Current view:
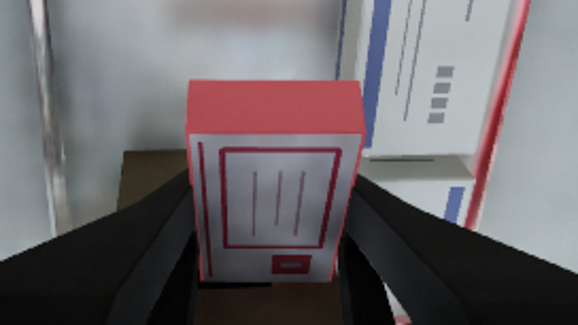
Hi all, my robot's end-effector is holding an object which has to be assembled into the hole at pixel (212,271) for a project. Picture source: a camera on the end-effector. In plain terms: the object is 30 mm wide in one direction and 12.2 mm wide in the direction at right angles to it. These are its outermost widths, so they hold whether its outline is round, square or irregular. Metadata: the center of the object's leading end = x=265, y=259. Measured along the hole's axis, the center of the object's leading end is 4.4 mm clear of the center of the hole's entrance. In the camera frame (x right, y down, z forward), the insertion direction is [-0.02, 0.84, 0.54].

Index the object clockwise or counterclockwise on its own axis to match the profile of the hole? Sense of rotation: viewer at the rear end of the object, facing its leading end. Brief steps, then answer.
Across its leading end, its midline runs from x=201, y=259 to x=329, y=259
Matched to the hole, that would run from x=201, y=263 to x=328, y=254
So it's rolled about 5° clockwise
So: Counterclockwise
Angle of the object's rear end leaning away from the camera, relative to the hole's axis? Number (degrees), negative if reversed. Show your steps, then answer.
If it were straight, the object would be seen about 53° from end-on
It's seen about 30° from end-on
Its rear end leans 53 - 30 = 23° toward the camera, so its leading end points away from the camera
So: -23
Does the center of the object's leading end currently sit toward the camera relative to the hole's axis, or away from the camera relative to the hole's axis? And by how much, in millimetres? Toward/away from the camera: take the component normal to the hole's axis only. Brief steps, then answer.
Leading end at x=265, y=259, hole at x=212, y=271
Gap along the axis ≈ 4.4 mm
Pushed straight in, it lands at x=264, y=274
Its miss has a component of 0.8 px toward the camera
Scale that way ≈ 2.58 px/mm
Offset = 0.8 / 2.58 = 0.3 mm
So: Toward, 0.3 mm
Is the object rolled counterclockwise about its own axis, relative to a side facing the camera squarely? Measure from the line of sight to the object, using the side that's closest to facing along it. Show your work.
Across its leading end, its midline runs from x=201, y=259 to x=329, y=259
Square to the camera, that would run from x=201, y=255 to x=329, y=263
So it's rolled about 4° counterclockwise
So: Yes
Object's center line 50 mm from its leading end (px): x=274, y=116
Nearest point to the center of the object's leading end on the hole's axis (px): x=212, y=257
